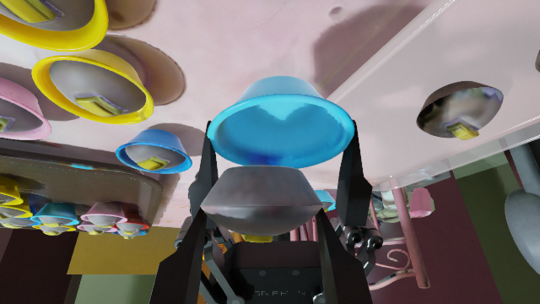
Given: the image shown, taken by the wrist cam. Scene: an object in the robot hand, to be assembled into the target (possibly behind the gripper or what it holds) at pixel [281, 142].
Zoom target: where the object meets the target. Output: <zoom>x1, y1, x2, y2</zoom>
<zoom>160, 30, 420, 290</zoom>
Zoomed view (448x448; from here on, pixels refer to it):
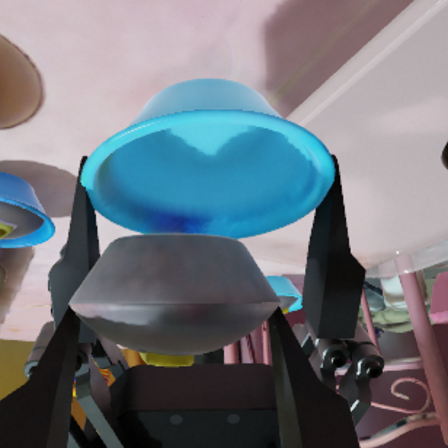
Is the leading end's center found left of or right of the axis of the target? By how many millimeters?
left, 9.9 mm
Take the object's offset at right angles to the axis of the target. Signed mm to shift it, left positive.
-9.9 mm
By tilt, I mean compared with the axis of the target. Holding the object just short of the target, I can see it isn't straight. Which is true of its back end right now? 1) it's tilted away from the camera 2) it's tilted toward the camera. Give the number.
1
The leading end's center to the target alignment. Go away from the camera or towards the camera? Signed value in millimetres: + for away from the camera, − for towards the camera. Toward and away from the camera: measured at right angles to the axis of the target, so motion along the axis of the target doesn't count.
-7.2
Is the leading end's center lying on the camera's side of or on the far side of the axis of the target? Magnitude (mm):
far side, 7.2 mm
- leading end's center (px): (177, 241)
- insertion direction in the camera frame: [-0.02, -0.89, 0.45]
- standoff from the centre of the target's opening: 12.6 mm
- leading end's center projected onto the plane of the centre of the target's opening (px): (177, 205)
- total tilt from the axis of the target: 16 deg
